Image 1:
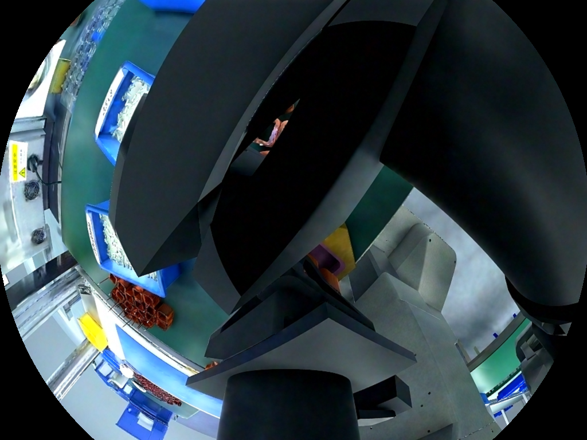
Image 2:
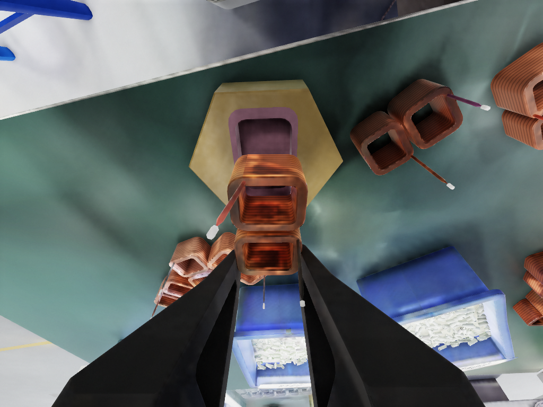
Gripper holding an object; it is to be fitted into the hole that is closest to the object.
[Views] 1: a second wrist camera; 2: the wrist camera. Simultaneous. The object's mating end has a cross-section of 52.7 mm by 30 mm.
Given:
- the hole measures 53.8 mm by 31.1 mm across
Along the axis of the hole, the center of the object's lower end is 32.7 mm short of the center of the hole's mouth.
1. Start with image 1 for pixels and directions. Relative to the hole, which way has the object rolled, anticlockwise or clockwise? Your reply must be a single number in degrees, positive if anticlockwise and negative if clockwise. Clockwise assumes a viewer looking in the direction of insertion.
-2

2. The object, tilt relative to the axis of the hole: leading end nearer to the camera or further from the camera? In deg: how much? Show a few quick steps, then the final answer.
If it were straight, the object would be seen about 34° from end-on
It's seen about 37° from end-on
Its back end leans 37 - 34 = 3° further from the camera, so its leading end points nearer to the camera
Answer: nearer, 3°

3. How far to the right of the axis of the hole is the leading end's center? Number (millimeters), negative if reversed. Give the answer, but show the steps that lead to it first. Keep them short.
Leading end at (309, 274), hole at (315, 258)
Gap along the axis ≈ 32.7 mm
Pushed straight in, it lands at (310, 257)
Its miss has a component of 4.7 px to the left
Scale that way ≈ 0.95 px/mm
Offset = 4.7 / 0.95 = 4.9 mm
Answer: -4.9

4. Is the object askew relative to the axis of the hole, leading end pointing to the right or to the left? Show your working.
Leading end at (309, 274)
10 mm back along its center line: (310, 281)
If it were straight, that would be at (309, 280)
The difference has a component of 0.7 px to the right
At about 1.15 px/mm, that's 0.7 / 1.15 = 0.6 mm
Its back end leans asin(0.6 / 10) = 3° that way, so its leading end points to the left
Answer: left

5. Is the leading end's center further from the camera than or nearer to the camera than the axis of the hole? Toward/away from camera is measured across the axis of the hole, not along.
nearer

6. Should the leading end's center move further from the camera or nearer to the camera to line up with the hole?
further

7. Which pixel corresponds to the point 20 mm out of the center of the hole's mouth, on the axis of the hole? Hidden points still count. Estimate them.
(315, 269)

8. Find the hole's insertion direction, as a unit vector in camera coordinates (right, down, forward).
[0.10, -0.32, 0.94]

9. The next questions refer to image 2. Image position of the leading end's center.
(268, 204)

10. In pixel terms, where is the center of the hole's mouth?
(265, 164)

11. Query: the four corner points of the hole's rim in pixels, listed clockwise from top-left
(233, 119), (292, 117), (290, 199), (244, 201)

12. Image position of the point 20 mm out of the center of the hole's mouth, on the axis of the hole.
(264, 182)

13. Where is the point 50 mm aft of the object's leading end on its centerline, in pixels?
(266, 291)

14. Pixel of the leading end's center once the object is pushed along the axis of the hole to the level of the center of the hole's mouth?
(268, 171)

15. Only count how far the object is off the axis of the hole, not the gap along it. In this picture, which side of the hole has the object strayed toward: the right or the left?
It has strayed toward the right.
